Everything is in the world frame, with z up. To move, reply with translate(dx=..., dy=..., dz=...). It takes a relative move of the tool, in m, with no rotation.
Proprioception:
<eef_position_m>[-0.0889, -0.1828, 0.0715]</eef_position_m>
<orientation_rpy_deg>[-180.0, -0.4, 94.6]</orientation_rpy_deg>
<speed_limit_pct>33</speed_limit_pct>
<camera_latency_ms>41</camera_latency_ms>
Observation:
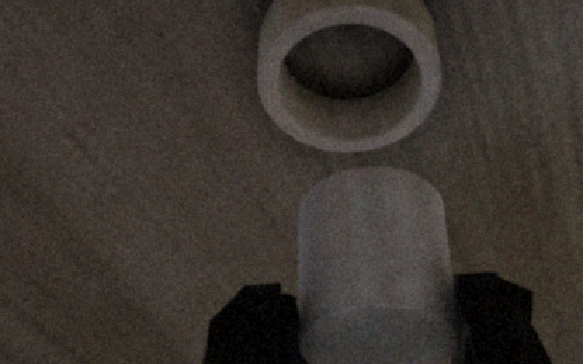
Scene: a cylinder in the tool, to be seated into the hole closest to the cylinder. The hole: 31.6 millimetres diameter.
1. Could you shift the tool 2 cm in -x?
translate(dx=-0.0200, dy=0.0000, dz=0.0000)

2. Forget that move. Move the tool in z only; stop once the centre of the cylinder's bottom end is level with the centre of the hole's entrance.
translate(dx=0.0000, dy=0.0000, dz=-0.0352)

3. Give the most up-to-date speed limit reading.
33%
